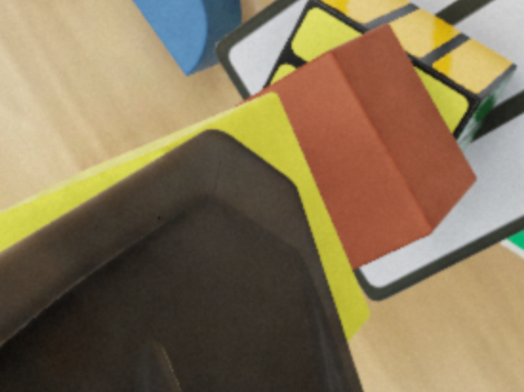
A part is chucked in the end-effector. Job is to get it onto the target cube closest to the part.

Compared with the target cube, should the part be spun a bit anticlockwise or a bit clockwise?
anticlockwise
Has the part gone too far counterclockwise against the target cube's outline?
No
